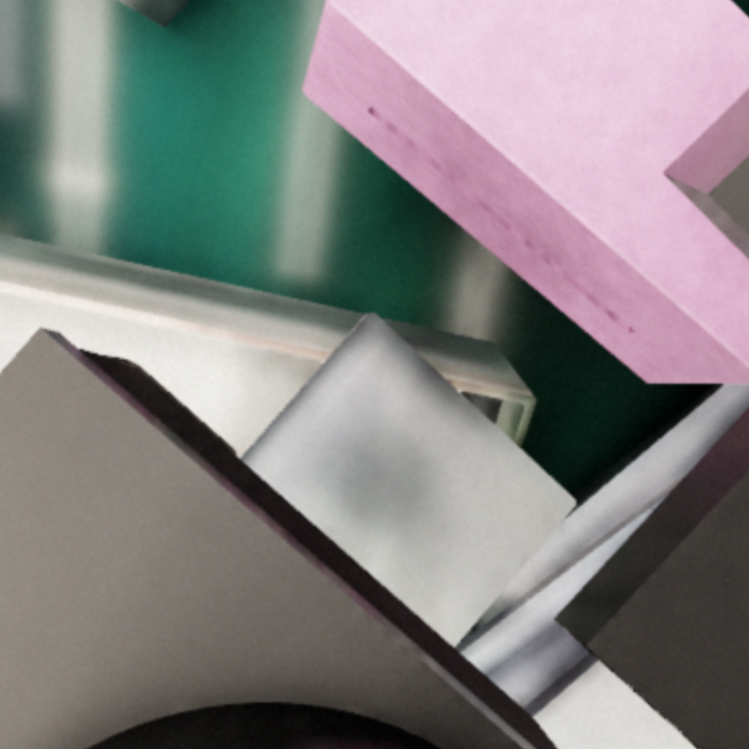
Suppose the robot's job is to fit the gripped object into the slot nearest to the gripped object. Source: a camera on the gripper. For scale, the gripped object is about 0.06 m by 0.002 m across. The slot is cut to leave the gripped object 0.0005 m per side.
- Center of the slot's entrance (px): (505, 224)
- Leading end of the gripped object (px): (475, 408)
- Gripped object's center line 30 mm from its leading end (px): (381, 517)
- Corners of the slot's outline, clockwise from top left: (370, 105), (636, 332), (628, 333), (367, 111)
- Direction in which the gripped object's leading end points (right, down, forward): [0.66, -0.75, 0.04]
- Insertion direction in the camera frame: [0.60, -0.80, -0.01]
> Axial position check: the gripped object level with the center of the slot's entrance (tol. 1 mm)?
No
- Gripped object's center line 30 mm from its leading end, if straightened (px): (388, 522)
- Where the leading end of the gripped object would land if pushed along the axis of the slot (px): (546, 314)
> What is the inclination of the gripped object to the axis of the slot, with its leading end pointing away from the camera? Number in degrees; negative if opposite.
+3
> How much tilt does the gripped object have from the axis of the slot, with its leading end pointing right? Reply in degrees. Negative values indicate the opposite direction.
+4
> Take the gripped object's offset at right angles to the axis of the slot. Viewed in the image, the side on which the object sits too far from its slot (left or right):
Right
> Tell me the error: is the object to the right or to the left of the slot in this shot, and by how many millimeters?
To the right, 16.6 millimeters
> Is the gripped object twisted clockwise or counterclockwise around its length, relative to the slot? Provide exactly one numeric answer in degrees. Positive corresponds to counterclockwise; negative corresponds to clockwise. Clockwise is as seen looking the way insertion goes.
+1
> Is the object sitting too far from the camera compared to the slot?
Yes
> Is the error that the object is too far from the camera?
Yes
